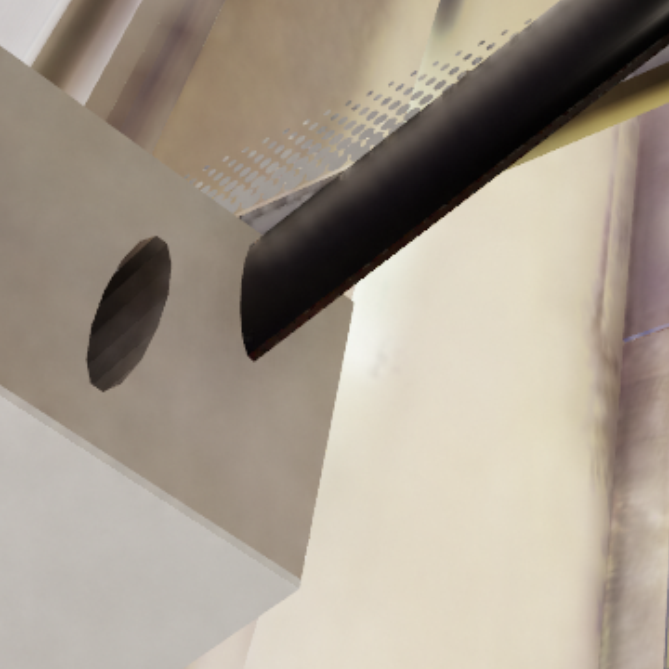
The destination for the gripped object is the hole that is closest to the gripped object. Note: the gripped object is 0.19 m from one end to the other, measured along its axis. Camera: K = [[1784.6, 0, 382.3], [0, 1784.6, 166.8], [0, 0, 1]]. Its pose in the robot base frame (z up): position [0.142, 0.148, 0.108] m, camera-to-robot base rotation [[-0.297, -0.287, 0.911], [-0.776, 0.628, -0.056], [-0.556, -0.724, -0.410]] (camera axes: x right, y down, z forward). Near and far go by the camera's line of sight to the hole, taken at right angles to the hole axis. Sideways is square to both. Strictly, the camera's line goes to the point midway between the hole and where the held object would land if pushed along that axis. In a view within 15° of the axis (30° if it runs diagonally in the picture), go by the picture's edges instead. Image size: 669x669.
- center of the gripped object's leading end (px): [255, 297]
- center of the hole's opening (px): [130, 309]
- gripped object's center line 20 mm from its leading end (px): [471, 129]
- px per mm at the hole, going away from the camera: 8.2
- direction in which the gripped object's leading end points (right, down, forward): [-0.76, 0.59, 0.27]
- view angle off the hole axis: 50 degrees
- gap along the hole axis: 17 mm
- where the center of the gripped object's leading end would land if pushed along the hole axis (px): [122, 409]
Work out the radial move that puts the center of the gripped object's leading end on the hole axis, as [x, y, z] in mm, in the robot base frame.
[8.5, -4.5, 2.4]
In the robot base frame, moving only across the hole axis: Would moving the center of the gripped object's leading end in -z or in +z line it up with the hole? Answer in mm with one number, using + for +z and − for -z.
2
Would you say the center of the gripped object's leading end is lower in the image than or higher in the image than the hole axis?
lower
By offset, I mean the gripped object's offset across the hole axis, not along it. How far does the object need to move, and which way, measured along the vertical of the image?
5 mm toward the top
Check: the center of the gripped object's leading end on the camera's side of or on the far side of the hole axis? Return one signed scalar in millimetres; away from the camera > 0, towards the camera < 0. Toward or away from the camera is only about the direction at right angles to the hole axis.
-8
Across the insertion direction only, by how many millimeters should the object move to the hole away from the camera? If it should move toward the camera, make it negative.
+8 mm
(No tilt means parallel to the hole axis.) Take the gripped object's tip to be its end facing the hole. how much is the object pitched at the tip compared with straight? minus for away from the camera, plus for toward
+16°
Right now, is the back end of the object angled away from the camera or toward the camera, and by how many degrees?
Away from the camera, 16 degrees
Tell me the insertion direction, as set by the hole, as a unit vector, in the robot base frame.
[0.51, 0.82, -0.25]
